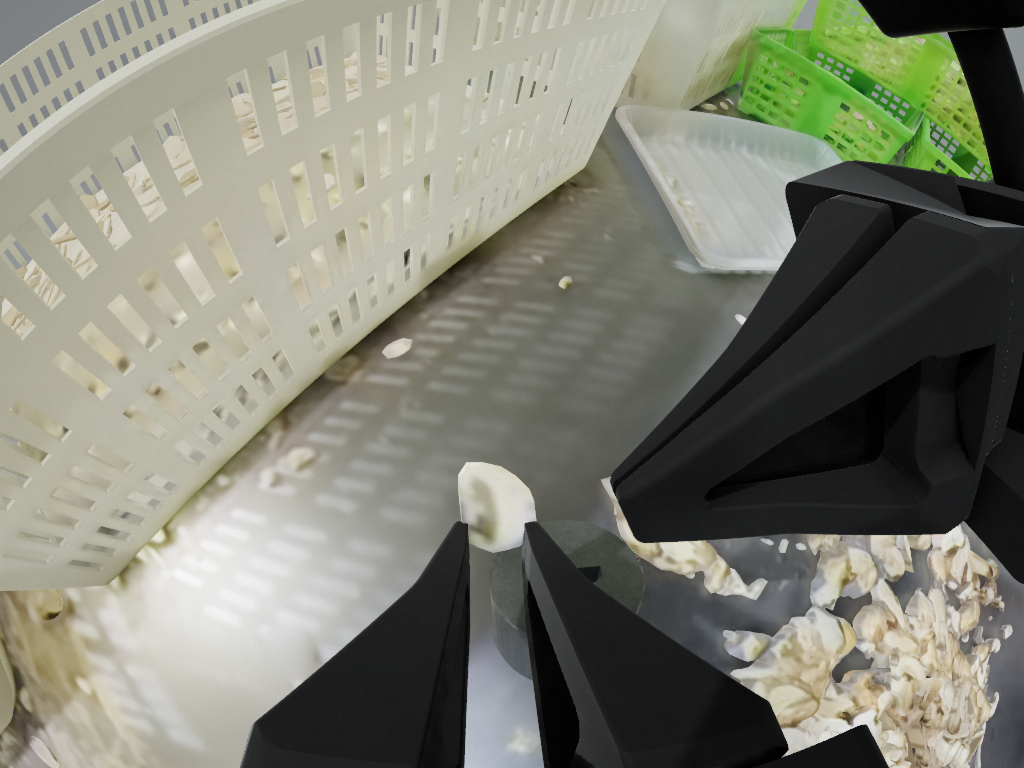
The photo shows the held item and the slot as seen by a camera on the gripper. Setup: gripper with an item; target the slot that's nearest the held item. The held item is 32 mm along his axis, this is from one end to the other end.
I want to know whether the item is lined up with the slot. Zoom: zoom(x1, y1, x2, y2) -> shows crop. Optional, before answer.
zoom(330, 320, 690, 680)
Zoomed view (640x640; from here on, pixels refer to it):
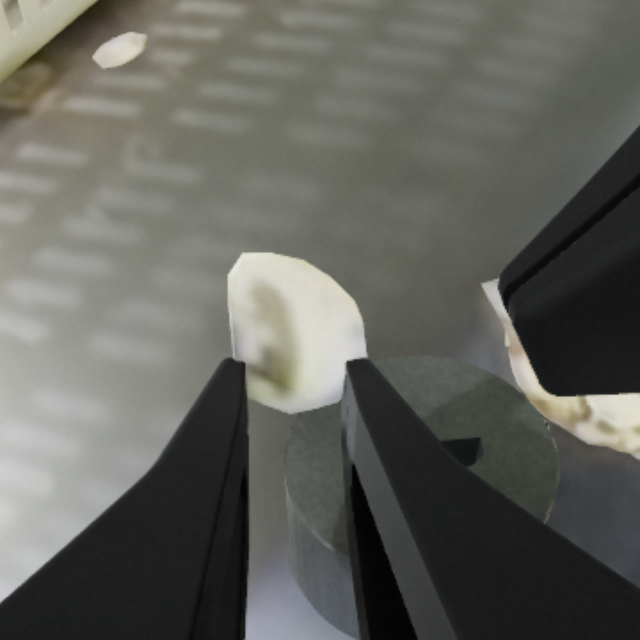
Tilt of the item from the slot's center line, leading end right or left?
Right
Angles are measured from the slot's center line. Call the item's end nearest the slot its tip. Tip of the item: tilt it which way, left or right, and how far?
6.5° to the left
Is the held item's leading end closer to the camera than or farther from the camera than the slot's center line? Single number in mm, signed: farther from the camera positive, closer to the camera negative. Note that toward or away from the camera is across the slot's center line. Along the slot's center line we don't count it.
-12.4
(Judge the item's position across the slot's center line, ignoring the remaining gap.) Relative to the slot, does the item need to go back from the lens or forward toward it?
Back from the lens, 12.4 mm.
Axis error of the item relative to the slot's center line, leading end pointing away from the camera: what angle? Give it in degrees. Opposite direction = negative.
2.5
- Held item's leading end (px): (310, 407)
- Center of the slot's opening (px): (423, 456)
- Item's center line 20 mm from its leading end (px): (289, 316)
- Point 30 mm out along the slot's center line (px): (438, 347)
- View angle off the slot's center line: 34.0°
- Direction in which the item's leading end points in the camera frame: [0.12, 0.82, 0.57]
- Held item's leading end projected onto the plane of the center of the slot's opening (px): (314, 509)
